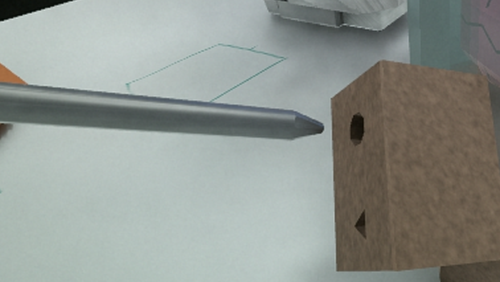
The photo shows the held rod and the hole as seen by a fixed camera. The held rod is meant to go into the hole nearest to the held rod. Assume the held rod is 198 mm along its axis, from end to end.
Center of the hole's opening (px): (356, 129)
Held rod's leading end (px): (323, 128)
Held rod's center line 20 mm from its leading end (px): (224, 120)
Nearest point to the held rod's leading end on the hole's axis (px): (328, 127)
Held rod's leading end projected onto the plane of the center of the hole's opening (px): (350, 130)
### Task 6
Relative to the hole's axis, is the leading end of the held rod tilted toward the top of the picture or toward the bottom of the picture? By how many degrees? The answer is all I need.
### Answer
1° down
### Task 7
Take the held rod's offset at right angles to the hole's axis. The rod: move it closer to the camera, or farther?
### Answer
Closer
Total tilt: 1°
